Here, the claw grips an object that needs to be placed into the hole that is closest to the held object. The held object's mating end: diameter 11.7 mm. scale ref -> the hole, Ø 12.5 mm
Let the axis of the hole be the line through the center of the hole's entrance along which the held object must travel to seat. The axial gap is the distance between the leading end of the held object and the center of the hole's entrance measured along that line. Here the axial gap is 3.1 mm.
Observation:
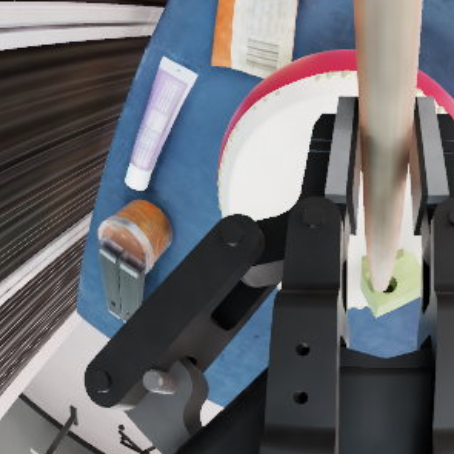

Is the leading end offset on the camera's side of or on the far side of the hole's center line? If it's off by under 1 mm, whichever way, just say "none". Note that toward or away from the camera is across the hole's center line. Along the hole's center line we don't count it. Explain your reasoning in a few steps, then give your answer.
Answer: Leading end at x=380, y=285, hole at x=386, y=283
Gap along the axis ≈ 3.1 mm
Pushed straight in, it lands at x=379, y=286
Its miss has a component of 4.6 px towards the camera
Scale that way ≈ 1.53 px/mm
Offset = 4.6 / 1.53 = 3.0 mm
Answer: camera's side
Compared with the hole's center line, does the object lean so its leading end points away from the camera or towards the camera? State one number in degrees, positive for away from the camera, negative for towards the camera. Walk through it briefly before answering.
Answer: If it were straight, the object would be seen about 17° from end-on
It's seen about 20° from end-on
Its back end leans 20 - 17 = 3° away from the camera, so its leading end points towards the camera
Answer: -3
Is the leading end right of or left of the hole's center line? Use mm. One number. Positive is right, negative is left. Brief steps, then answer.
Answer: Leading end at x=380, y=285, hole at x=386, y=283
Gap along the axis ≈ 3.1 mm
Pushed straight in, it lands at x=379, y=286
Its miss has a component of 6.1 px left
Scale that way ≈ 1.64 px/mm
Offset = 6.1 / 1.64 = 3.7 mm
Answer: -3.7
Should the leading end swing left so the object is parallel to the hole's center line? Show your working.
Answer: Leading end at x=380, y=285
50 mm back along its center line: x=381, y=250
If it were straight, that would be at x=387, y=255
The difference has a component of 6.7 px left
At about 2.08 px/mm, that's 6.7 / 2.08 = 3.2 mm
Its back end leans asin(3.2 / 50) = 4° that way, so its leading end points right
Answer: yes
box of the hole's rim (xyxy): [376, 274, 397, 293]
